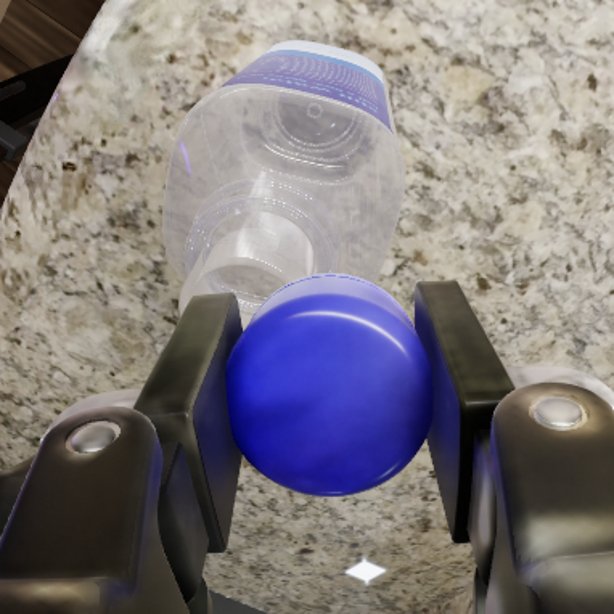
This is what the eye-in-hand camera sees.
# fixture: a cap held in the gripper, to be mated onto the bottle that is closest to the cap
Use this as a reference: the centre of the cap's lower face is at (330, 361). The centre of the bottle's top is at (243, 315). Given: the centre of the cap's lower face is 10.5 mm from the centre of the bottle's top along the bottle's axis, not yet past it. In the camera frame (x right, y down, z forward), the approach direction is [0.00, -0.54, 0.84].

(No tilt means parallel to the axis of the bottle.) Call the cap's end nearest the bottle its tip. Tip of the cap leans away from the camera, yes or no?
Yes
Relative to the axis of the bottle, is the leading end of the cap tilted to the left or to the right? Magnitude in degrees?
right, 2.8°
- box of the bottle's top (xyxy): [179, 257, 308, 367]
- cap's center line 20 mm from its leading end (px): (328, 400)
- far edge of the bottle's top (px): (235, 366)
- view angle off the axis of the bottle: 35.5°
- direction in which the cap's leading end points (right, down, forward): [-0.04, -0.18, 0.98]
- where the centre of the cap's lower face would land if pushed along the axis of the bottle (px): (333, 326)
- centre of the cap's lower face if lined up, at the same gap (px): (232, 349)
